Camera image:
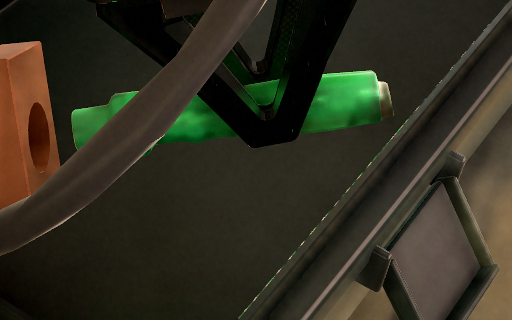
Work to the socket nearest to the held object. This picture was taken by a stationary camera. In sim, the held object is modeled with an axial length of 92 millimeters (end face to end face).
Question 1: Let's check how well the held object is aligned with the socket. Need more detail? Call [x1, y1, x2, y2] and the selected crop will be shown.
[20, 10, 270, 260]
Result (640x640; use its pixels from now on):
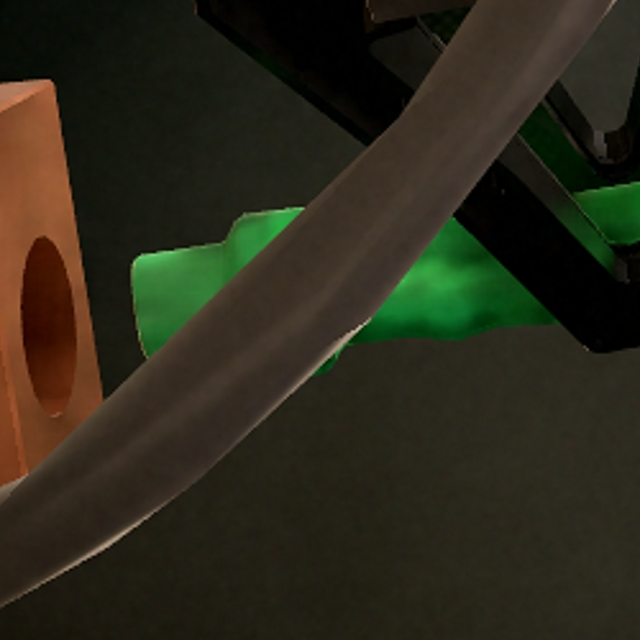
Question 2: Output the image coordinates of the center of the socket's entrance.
(49, 326)
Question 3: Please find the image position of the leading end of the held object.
(140, 310)
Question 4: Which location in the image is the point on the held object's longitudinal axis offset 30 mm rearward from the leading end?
(404, 277)
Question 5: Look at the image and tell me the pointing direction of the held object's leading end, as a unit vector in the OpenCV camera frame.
[-0.99, 0.13, -0.01]
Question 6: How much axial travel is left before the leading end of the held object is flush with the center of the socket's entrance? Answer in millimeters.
11 mm
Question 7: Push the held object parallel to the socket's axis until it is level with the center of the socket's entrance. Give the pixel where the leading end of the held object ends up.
(48, 318)
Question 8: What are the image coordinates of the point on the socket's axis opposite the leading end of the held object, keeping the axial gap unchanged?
(141, 318)
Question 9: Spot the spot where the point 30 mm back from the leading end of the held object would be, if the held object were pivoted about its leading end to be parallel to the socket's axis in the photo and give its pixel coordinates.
(399, 288)
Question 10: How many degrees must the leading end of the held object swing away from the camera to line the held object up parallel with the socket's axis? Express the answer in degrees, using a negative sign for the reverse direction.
9.7
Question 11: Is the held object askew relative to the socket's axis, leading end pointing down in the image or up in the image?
Down
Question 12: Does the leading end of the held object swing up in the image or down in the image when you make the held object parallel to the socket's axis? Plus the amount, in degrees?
Up, 2.4°
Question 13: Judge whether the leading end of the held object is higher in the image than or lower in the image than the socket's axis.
Higher
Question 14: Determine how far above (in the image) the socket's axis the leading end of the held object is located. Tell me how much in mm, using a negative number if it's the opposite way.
1
